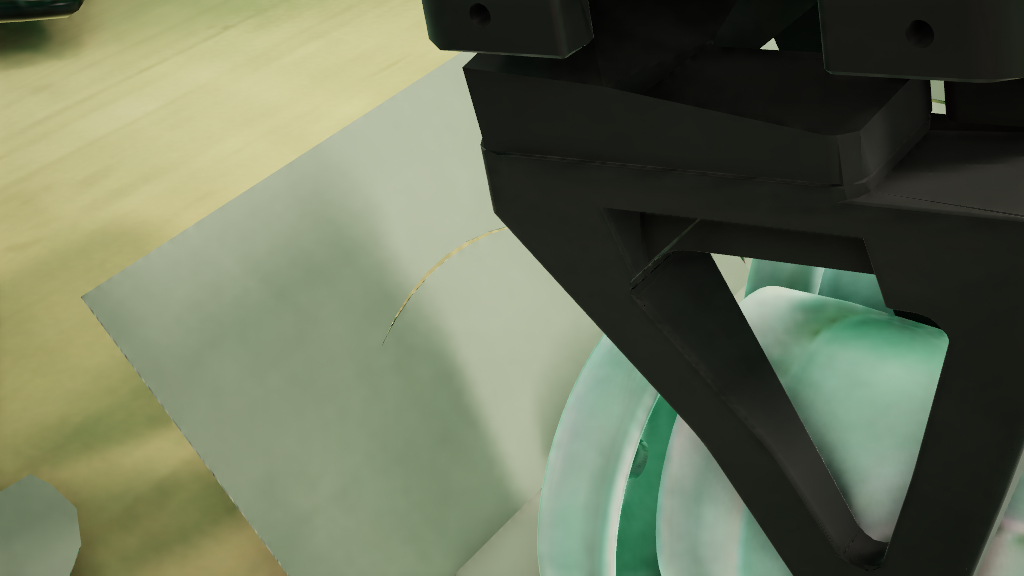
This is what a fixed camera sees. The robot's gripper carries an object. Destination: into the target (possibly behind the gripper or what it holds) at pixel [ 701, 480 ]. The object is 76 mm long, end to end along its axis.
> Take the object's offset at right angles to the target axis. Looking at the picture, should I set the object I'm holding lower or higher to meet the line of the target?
lower

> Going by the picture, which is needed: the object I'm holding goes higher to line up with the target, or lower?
lower

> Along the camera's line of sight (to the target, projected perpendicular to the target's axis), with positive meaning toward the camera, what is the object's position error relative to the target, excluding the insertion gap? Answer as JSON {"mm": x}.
{"mm": -2.2}

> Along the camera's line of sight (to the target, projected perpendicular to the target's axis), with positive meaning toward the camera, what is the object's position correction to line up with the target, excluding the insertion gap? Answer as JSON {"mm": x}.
{"mm": 2.2}
